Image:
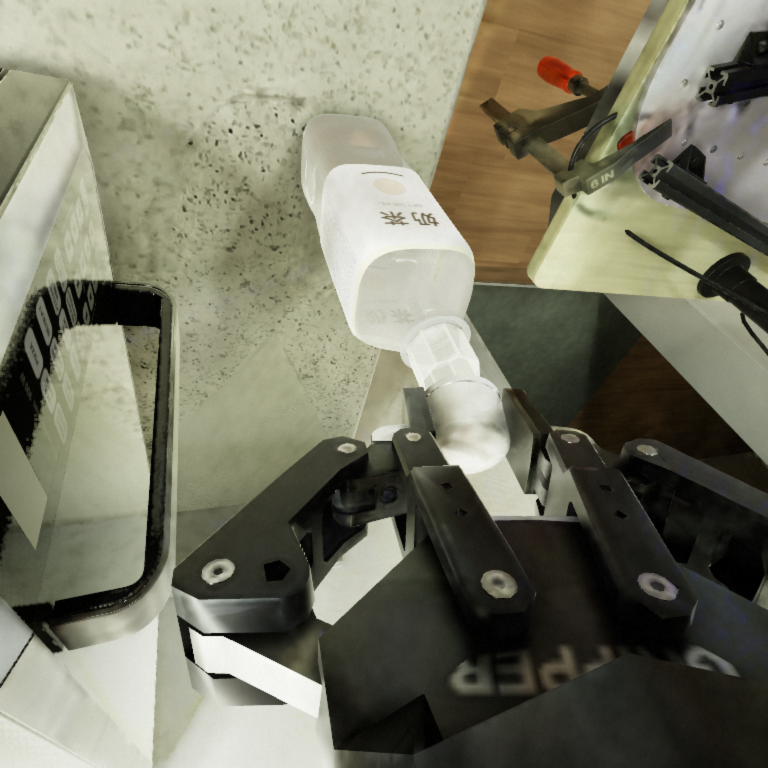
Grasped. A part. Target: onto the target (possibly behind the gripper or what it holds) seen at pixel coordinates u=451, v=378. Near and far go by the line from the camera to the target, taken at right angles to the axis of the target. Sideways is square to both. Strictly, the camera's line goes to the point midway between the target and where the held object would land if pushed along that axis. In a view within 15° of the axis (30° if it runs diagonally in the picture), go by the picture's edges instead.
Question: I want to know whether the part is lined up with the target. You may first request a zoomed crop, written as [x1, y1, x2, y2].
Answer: [380, 310, 560, 490]
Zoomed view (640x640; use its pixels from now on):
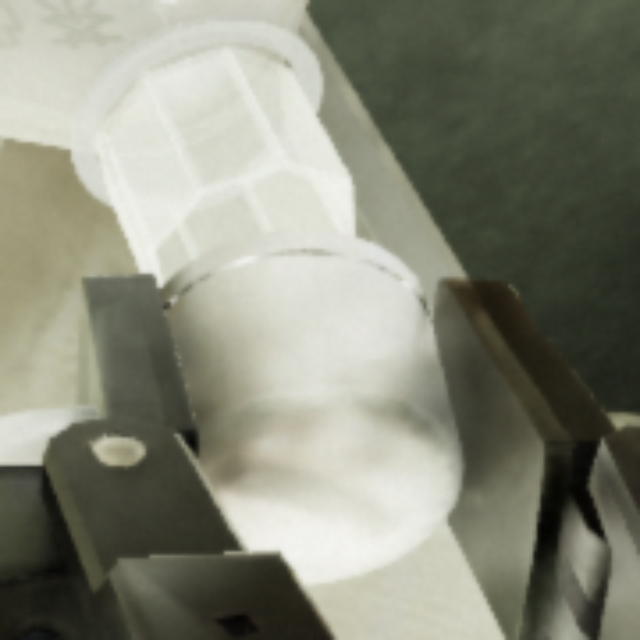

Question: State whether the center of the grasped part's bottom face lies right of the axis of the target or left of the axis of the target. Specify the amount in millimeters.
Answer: Left, 1.3 mm

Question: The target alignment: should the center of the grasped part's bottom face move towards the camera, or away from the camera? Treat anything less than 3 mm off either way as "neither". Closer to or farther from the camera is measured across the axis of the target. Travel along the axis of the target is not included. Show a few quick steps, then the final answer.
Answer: Leading end at (282, 331), target at (253, 244)
Gap along the axis ≈ 13.9 mm
Pushed straight on, it lands at (237, 237)
Its miss has a component of 12.5 px towards the camera
Scale that way ≈ 5.29 px/mm
Offset = 12.5 / 5.29 = 2.4 mm
Final answer: neither

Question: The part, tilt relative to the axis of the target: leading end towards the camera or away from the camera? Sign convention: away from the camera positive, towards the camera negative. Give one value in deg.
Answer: +9

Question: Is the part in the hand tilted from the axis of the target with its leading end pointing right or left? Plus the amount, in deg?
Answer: Right, 13°

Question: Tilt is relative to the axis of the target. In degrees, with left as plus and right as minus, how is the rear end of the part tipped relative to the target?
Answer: +13°
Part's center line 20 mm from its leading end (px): (306, 483)
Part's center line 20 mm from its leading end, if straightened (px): (357, 484)
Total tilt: 16°
